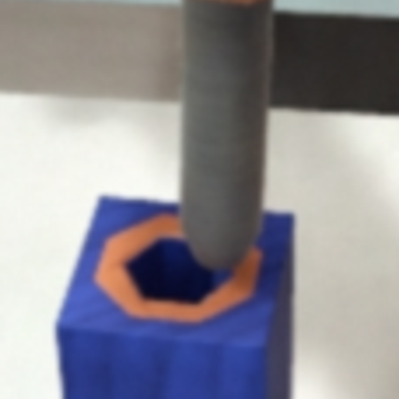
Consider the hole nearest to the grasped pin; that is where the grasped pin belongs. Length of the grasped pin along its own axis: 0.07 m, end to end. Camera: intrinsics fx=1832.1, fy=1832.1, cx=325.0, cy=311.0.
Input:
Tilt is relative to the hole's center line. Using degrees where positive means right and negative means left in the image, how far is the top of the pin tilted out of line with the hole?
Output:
2°
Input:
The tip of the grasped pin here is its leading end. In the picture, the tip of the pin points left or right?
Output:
left
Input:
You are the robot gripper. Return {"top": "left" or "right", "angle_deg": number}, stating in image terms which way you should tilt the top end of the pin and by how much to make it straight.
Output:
{"top": "left", "angle_deg": 2}
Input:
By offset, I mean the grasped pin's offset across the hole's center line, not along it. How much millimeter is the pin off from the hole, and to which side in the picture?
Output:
5.2 mm to the right
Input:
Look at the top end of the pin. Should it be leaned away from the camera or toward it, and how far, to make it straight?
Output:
Away from the camera, 4 degrees
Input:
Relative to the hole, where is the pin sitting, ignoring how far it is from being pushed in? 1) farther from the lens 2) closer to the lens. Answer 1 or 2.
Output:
2
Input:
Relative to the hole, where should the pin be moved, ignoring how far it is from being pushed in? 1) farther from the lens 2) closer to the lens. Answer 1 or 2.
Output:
1
